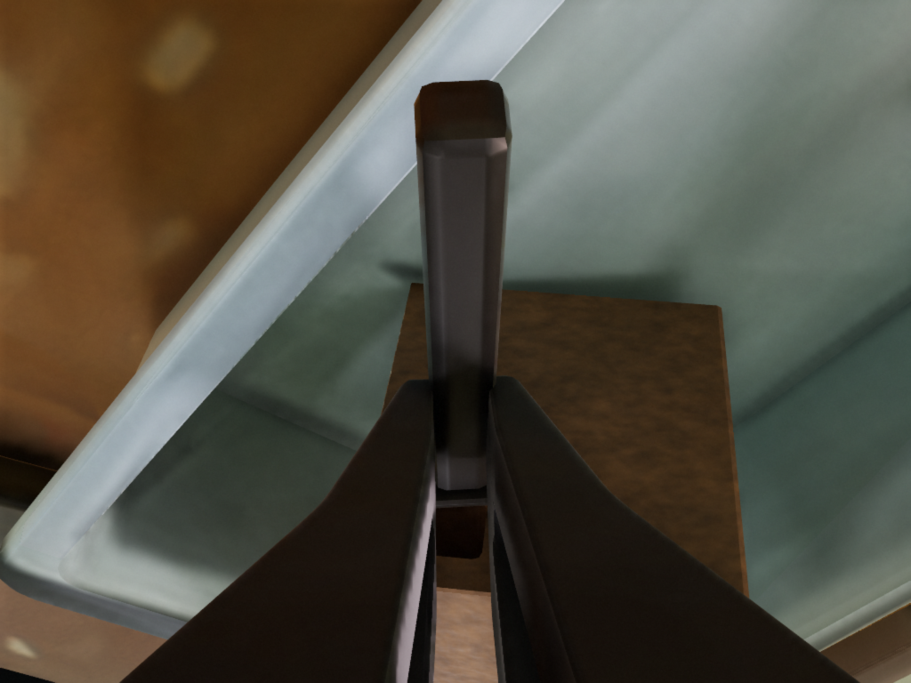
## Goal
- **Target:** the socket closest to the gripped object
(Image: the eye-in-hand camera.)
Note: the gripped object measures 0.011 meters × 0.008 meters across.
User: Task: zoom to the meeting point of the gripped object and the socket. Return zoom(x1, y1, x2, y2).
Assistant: zoom(190, 160, 680, 650)
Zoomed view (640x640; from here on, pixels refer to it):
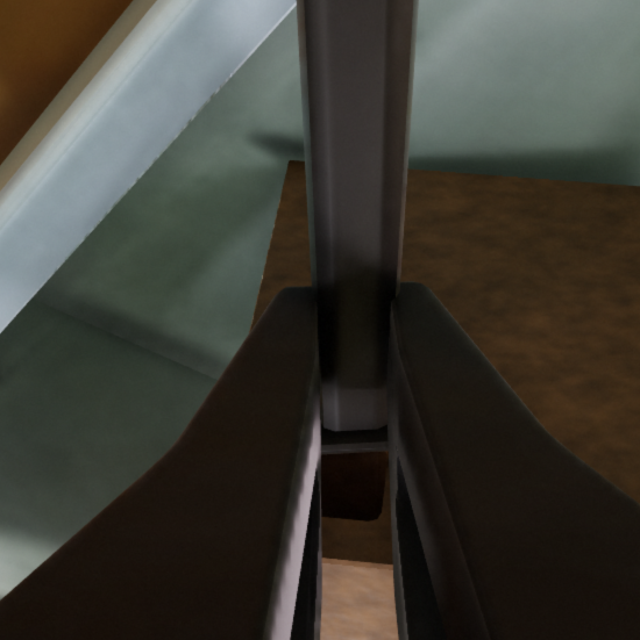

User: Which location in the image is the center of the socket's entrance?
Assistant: (322, 476)

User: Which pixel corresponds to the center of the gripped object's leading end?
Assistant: (339, 418)

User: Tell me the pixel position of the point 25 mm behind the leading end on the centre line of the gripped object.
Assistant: (336, 301)

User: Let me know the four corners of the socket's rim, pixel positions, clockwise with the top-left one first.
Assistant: (268, 432), (389, 443), (380, 522), (252, 509)

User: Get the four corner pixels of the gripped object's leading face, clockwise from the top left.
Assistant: (281, 384), (392, 378), (398, 454), (284, 460)

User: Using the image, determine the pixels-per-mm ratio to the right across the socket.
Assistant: 10.1

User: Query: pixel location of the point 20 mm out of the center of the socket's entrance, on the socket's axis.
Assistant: (318, 341)

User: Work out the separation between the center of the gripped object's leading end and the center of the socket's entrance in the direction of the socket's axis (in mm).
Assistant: 4.6

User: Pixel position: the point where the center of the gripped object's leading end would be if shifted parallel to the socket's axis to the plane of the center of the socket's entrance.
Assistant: (339, 447)

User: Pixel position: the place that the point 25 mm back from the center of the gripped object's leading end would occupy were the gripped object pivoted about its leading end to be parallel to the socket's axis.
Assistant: (336, 236)

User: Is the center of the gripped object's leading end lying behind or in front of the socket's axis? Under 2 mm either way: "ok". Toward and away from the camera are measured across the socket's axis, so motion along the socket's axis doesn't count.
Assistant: Behind

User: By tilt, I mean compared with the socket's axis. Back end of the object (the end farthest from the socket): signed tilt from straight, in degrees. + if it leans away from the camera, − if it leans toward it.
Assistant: -16°

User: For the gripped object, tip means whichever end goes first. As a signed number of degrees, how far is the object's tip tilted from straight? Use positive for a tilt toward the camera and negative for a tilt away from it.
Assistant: -16°

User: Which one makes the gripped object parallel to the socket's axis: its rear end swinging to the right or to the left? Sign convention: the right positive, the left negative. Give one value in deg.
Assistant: 0

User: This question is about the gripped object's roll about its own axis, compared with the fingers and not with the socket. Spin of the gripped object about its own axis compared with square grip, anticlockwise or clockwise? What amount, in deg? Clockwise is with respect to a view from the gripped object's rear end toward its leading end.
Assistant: 2 degrees anticlockwise

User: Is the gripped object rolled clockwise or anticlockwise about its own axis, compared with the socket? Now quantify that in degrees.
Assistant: 10 degrees anticlockwise

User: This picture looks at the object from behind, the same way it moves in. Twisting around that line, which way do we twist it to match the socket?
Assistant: Clockwise.
